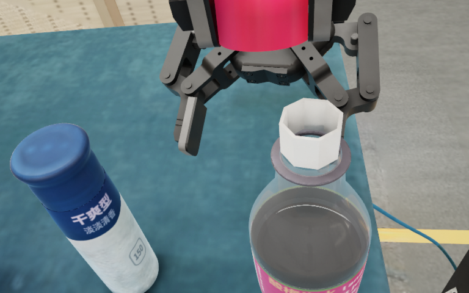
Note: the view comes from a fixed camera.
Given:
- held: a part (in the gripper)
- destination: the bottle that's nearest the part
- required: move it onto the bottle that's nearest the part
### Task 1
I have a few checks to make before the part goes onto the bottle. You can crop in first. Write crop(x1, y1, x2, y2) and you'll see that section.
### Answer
crop(160, 0, 370, 210)
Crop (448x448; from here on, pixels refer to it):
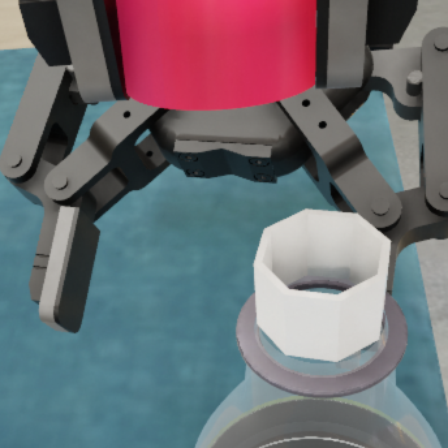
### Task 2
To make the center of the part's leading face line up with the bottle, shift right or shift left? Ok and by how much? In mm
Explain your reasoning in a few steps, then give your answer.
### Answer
Lower end at (221, 79), bottle at (322, 252)
Gap along the axis ≈ 33.2 mm
Pushed straight on, it lands at (233, 240)
Its miss has a component of 88.0 px left
Scale that way ≈ 5.6 px/mm
Offset = 88.0 / 5.6 = 15.7 mm
Final answer: Right, 15.7 mm
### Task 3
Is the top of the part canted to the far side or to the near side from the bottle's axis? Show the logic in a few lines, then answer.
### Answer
If it were straight, the part would be seen about 59° from end-on
It's seen about 74° from end-on
Its top leans 74 - 59 = 15° to the far side, so its lower end points to the near side
Final answer: Far side
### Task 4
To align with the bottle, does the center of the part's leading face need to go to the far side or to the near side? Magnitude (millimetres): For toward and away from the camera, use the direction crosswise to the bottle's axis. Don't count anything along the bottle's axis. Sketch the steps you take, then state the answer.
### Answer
Lower end at (221, 79), bottle at (322, 252)
Gap along the axis ≈ 33.2 mm
Pushed straight on, it lands at (233, 240)
Its miss has a component of 15.6 px to the far side
Scale that way ≈ 3.74 px/mm
Offset = 15.6 / 3.74 = 4.2 mm
Final answer: Near side, 4.2 mm
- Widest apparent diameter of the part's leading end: 194 px
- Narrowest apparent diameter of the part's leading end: 54 px
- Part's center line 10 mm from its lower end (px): (218, 12)
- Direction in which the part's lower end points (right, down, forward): [0.09, 0.85, 0.51]
